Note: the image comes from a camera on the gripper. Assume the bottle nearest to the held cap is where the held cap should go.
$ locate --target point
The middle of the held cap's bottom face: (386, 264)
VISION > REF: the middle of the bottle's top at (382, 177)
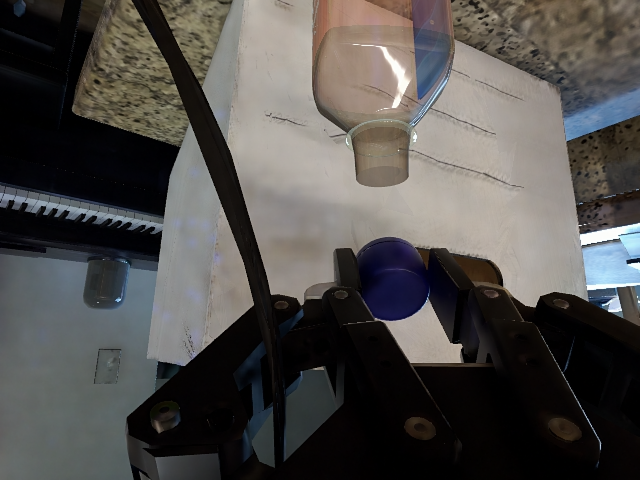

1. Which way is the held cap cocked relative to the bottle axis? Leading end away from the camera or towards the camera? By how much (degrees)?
43° away
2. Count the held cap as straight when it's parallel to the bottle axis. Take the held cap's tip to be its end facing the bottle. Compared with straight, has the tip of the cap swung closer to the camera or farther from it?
farther
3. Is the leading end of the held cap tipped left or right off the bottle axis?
left
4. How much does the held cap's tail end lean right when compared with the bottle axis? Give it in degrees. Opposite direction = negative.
+7
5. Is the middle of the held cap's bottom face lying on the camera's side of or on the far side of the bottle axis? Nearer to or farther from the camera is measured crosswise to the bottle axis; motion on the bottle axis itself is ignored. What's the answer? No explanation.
far side
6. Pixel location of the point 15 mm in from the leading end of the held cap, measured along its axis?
(391, 285)
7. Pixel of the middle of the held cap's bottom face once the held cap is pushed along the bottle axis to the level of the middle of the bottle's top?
(383, 187)
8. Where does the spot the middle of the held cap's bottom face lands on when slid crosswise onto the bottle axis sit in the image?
(385, 259)
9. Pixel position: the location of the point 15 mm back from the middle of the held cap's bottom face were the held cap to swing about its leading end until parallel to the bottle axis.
(387, 298)
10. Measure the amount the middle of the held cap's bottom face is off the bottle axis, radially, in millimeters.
11
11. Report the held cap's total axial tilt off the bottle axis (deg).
43
